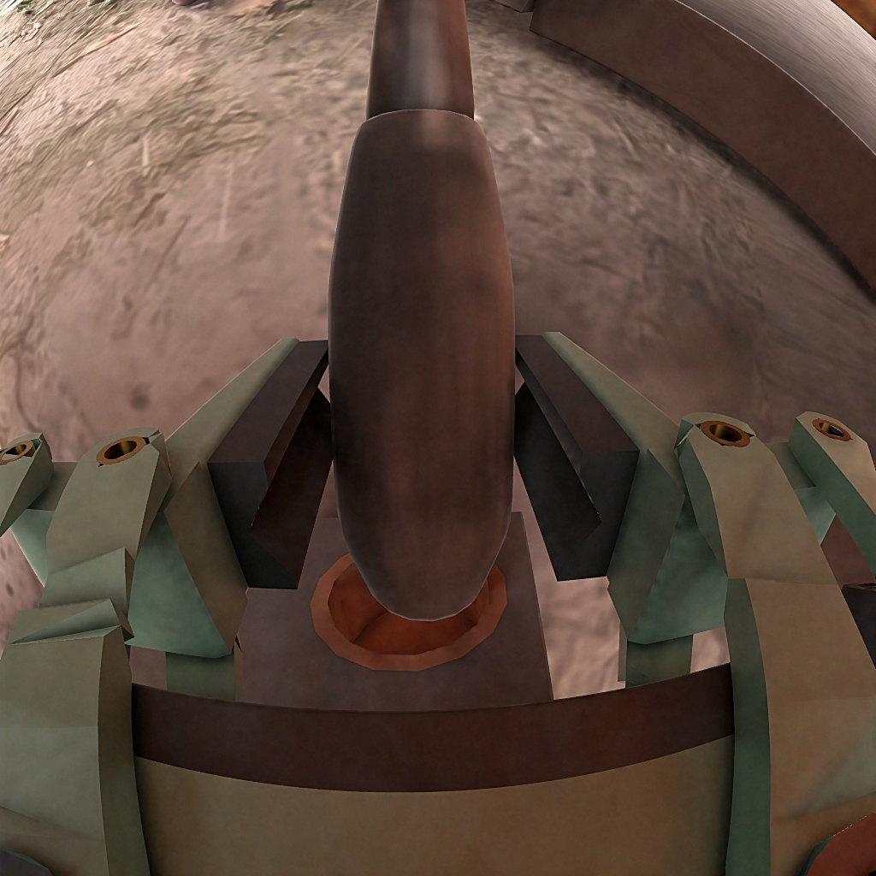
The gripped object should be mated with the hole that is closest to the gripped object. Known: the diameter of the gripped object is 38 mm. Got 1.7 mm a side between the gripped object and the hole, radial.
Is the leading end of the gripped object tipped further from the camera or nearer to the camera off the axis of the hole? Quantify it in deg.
Further, 1.3°
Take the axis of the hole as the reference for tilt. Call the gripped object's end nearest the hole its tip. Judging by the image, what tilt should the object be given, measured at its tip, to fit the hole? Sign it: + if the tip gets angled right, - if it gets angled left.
4.4°
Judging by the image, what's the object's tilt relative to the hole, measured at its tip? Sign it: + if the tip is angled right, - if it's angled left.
-4.4°
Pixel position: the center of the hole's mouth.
(407, 592)
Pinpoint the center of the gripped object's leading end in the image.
(425, 584)
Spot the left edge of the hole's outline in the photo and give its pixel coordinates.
(327, 601)
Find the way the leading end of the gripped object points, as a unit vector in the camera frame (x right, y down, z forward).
[0.00, 0.90, 0.43]
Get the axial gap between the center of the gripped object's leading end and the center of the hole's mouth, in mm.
3 mm
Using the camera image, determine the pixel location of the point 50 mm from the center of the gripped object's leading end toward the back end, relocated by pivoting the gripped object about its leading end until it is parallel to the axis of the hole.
(402, 397)
